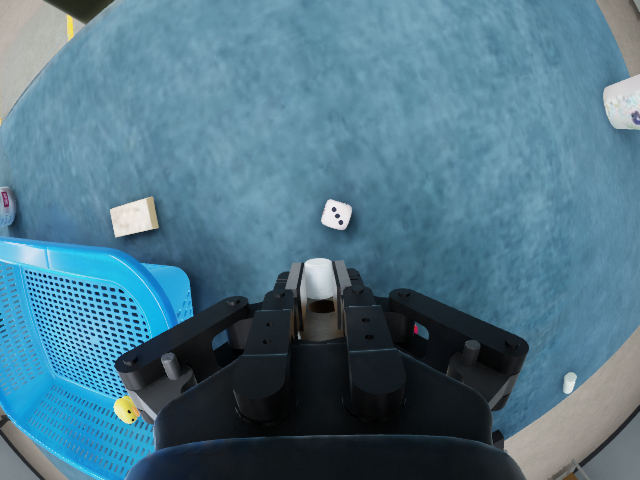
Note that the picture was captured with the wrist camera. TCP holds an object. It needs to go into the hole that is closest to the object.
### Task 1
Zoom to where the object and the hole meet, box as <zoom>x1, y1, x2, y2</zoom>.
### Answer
<zoom>270, 230, 370, 330</zoom>
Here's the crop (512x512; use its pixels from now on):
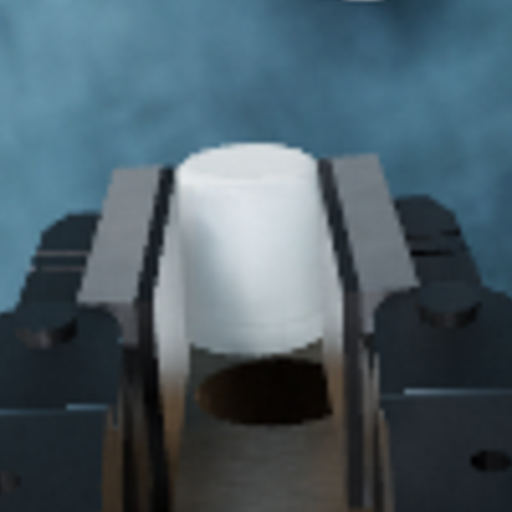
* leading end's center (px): (255, 325)
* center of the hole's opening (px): (276, 391)
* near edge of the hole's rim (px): (278, 426)
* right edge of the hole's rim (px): (356, 386)
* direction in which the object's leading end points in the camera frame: [0.04, 0.98, 0.21]
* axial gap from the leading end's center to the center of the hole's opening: 9.0 mm
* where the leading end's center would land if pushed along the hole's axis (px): (259, 400)
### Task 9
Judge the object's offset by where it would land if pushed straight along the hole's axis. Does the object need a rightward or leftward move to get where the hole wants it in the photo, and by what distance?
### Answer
Rightward, 1.9 mm
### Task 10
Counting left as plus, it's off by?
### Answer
1.9 mm
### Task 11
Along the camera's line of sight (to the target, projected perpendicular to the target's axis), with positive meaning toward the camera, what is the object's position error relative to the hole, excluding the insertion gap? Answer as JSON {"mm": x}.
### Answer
{"mm": 2.2}
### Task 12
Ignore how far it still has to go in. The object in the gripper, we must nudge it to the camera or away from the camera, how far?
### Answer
Away from the camera, 2.2 mm.
